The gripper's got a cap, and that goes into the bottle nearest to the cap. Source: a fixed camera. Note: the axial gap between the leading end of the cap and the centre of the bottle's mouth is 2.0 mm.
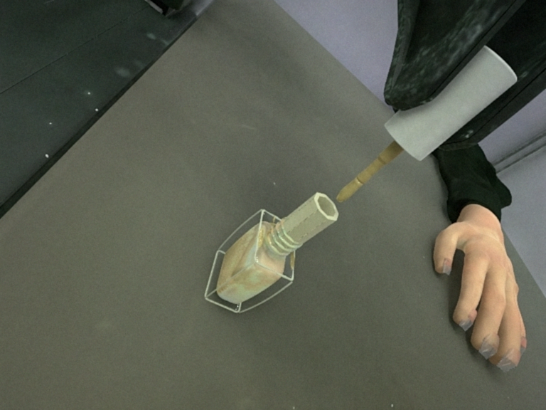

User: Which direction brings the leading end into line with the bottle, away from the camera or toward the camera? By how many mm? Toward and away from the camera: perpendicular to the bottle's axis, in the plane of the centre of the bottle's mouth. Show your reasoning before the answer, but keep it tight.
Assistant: Leading end at [338, 199], bottle at [326, 206]
Gap along the axis ≈ 2.0 mm
Pushed straight in, it lands at [334, 202]
Its miss has a component of 8.1 px away from the camera
Scale that way ≈ 1.38 px/mm
Offset = 8.1 / 1.38 = 5.9 mm
Answer: 5.9 mm toward
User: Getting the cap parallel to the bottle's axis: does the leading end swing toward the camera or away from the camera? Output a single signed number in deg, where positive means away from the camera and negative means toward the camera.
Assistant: 4
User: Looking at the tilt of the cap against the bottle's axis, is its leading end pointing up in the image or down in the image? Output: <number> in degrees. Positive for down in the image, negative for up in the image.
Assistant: 5
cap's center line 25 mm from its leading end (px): [396, 147]
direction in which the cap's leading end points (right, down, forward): [-0.58, 0.62, 0.53]
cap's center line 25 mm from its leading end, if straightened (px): [400, 153]
